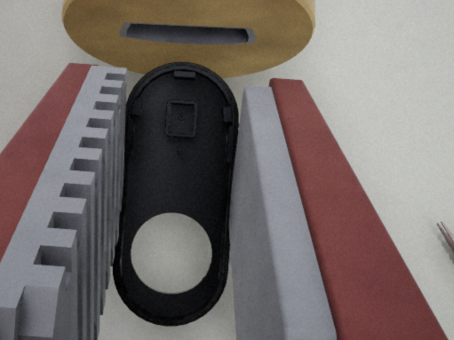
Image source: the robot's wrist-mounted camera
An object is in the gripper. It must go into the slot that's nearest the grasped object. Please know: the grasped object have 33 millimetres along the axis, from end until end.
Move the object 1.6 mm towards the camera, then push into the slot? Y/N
No. That move goes the wrong way. Swing the object's back end 13 degrees towards the camera, pivoting on its leading end. Move the object 1.6 mm away from the camera. Then guide it straight in.
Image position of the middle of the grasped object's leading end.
(185,61)
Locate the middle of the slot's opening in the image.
(187,34)
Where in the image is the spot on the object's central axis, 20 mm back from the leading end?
(173,222)
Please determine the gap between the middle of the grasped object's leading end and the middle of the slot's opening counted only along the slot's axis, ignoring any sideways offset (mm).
4.4
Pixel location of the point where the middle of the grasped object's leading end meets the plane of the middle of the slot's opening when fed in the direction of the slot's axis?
(187,29)
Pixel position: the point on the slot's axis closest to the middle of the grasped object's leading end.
(186,66)
